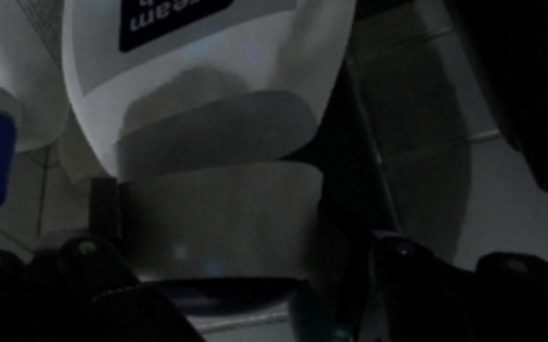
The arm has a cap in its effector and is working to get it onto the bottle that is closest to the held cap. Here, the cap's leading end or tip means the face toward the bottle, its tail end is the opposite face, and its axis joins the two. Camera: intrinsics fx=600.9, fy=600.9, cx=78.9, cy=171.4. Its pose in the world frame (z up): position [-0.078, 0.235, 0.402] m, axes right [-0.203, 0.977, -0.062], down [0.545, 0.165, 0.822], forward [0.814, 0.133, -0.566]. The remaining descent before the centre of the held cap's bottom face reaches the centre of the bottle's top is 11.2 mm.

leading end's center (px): [204, 185]
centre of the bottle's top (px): [203, 146]
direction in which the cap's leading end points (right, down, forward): [0.01, -0.97, 0.26]
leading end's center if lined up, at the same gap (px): [205, 180]
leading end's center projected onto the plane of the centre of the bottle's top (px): [202, 152]

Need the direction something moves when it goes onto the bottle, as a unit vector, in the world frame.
[0.00, 0.00, -1.00]

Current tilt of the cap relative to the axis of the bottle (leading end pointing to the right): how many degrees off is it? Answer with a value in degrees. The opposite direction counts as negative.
1

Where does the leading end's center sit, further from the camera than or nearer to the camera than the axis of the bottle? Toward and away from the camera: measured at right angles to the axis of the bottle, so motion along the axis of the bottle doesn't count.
further

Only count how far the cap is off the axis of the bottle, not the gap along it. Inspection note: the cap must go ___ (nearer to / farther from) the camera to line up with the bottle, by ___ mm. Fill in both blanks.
Nearer to, 2.4 mm

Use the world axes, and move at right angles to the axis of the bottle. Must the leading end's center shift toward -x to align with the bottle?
yes

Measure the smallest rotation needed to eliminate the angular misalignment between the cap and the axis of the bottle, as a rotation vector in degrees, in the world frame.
[7, -19, 0]

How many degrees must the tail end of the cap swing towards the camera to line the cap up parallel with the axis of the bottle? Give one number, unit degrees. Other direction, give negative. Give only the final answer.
20

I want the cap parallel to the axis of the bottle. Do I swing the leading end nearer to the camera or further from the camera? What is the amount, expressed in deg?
further, 20 degrees
